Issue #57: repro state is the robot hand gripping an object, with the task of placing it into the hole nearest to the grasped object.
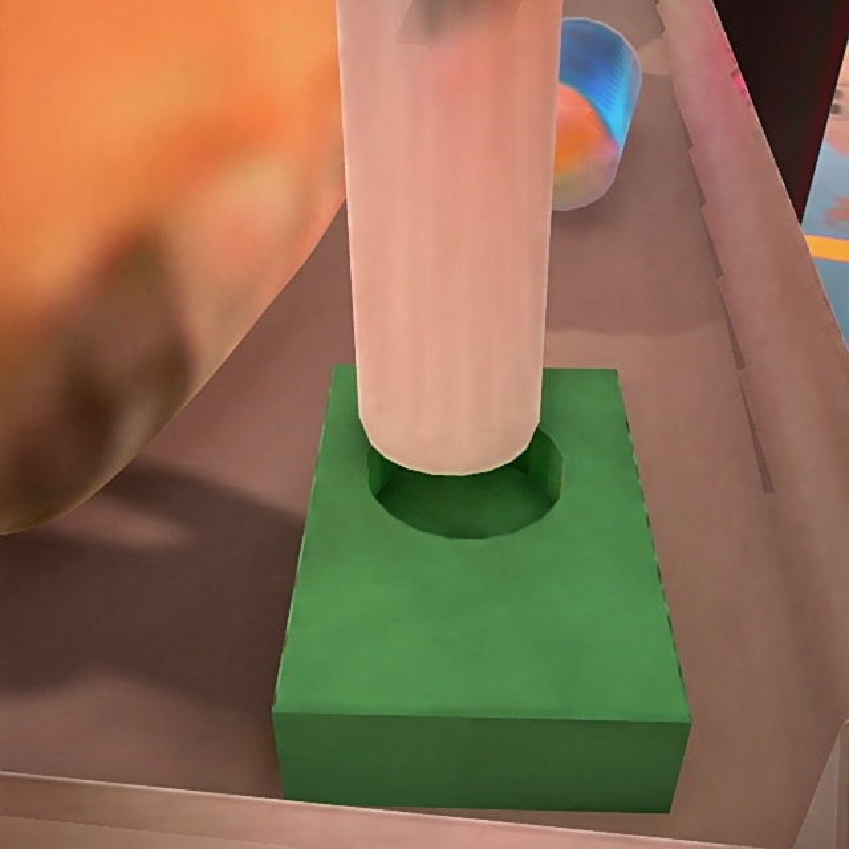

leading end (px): (449, 425)
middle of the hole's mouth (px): (465, 466)
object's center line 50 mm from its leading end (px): (449, 163)
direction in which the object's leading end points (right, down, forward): [0.01, 0.84, 0.54]
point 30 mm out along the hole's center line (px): (469, 323)
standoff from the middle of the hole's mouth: 1 mm
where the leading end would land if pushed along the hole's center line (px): (449, 430)
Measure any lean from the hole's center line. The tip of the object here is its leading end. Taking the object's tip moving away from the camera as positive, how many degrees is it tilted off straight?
-5°
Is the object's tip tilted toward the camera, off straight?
Yes.
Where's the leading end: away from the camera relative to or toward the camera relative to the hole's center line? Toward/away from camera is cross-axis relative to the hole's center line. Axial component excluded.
away
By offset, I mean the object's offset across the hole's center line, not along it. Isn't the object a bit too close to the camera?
No
